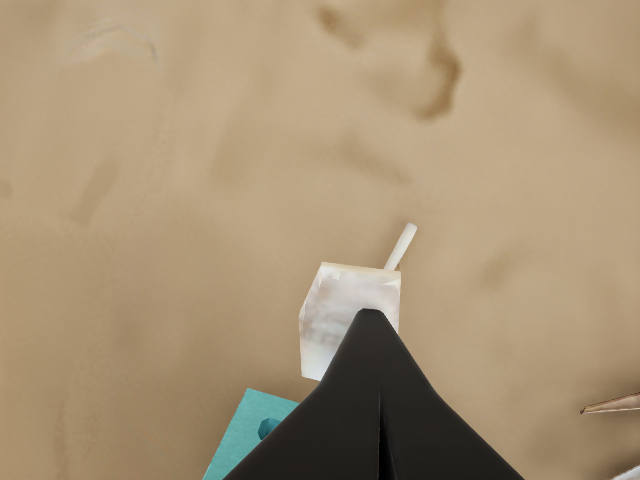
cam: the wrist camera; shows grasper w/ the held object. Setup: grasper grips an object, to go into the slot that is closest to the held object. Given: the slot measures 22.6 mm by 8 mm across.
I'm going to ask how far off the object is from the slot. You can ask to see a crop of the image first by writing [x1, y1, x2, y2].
[110, 110, 480, 480]
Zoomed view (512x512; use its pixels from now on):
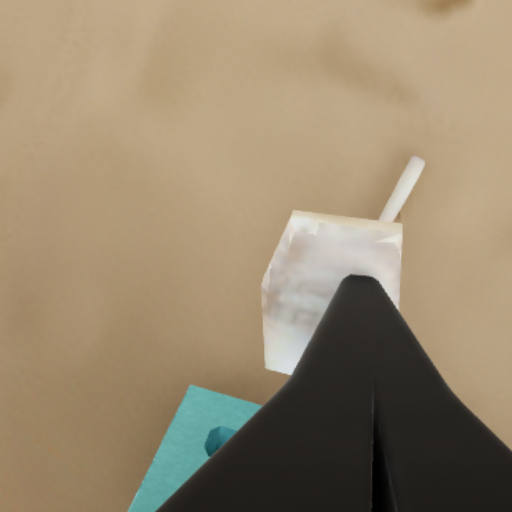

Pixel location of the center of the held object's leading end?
(309, 373)

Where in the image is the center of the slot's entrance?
(269, 456)

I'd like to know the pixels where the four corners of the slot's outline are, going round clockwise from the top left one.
(213, 423), (335, 459), (329, 492), (200, 453)

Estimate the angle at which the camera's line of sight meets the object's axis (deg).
51

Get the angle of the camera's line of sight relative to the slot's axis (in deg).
47

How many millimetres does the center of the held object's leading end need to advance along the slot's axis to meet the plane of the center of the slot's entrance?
27 mm

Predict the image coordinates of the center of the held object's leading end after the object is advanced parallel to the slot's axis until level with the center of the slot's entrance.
(273, 507)

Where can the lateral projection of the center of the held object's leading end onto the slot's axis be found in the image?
(301, 329)

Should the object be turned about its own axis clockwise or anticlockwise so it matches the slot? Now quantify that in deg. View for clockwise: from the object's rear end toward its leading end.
4° clockwise

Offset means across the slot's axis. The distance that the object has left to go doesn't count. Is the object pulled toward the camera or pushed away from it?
pulled

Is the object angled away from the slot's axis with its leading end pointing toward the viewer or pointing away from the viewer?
Away

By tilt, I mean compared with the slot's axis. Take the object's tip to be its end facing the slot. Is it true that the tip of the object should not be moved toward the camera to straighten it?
No
